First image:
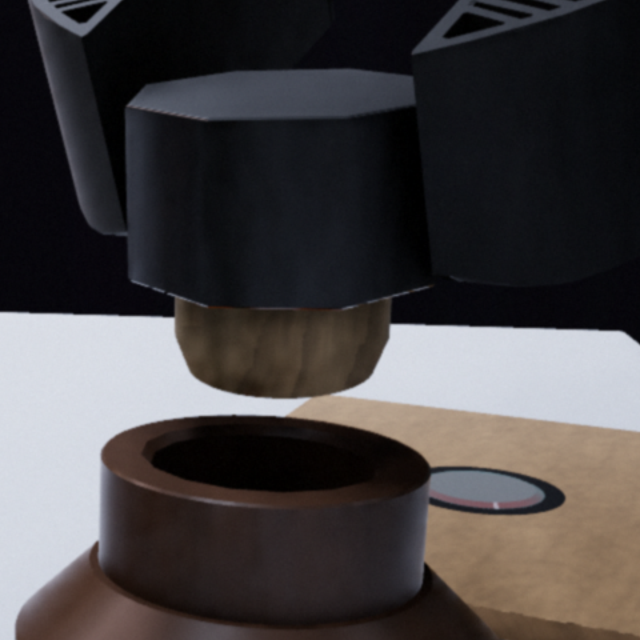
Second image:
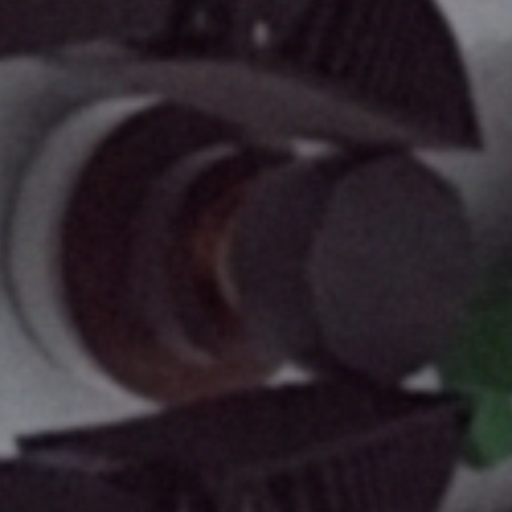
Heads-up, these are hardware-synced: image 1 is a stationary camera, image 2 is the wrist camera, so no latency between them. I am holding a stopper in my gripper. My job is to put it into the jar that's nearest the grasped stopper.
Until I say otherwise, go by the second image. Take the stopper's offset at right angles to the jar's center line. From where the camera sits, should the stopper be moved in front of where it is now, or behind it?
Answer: behind
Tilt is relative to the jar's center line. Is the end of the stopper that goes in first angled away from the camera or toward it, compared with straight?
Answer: toward
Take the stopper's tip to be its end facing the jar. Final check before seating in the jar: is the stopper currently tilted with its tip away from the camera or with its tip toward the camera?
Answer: It is tilted with its tip 6.8° toward the camera.
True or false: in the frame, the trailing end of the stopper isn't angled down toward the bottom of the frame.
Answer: True
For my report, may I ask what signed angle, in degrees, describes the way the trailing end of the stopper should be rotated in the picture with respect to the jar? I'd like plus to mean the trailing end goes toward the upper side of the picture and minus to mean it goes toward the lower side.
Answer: -1.5°
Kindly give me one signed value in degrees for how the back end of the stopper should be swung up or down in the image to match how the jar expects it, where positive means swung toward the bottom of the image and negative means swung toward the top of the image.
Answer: +1.5°
